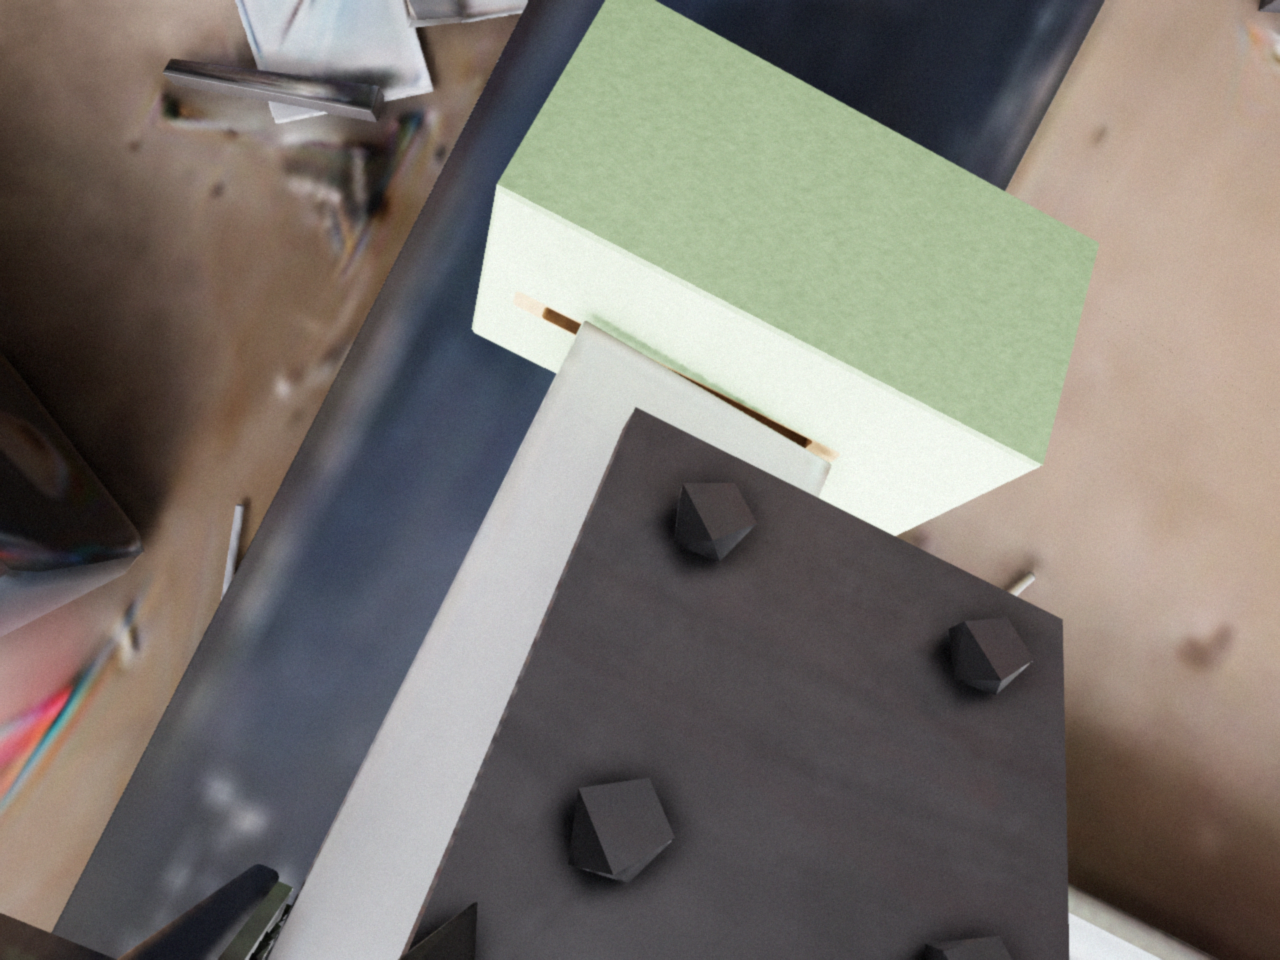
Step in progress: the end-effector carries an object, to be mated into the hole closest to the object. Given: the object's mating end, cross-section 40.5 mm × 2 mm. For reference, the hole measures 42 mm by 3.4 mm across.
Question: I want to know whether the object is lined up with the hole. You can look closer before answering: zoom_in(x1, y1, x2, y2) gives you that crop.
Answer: zoom_in(470, 50, 1010, 590)
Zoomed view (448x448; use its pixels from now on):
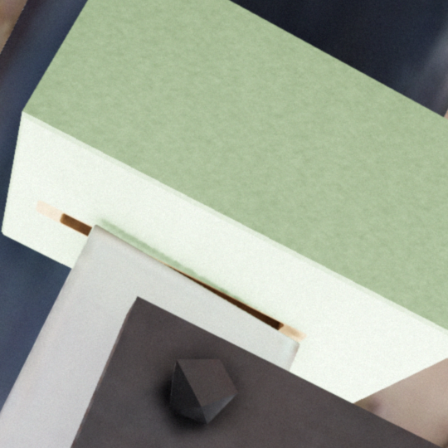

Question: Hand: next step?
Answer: Swing the object's back end 9° toward the viewer, pivoting on its leading end. Twist it 6° anticlockwise, as seen from its back end. Move the object 5.0 mm to the left and 2.4 mm away from the viewer. Then slide it straight in.
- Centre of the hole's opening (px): (172, 273)
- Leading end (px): (201, 282)
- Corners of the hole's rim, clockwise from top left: (62, 212), (285, 324), (277, 331), (59, 221)
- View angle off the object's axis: 70°
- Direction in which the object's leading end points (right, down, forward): [0.40, -0.89, 0.23]
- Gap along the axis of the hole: 0.8 mm
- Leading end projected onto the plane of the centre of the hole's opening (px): (202, 278)
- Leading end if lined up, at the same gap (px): (170, 277)
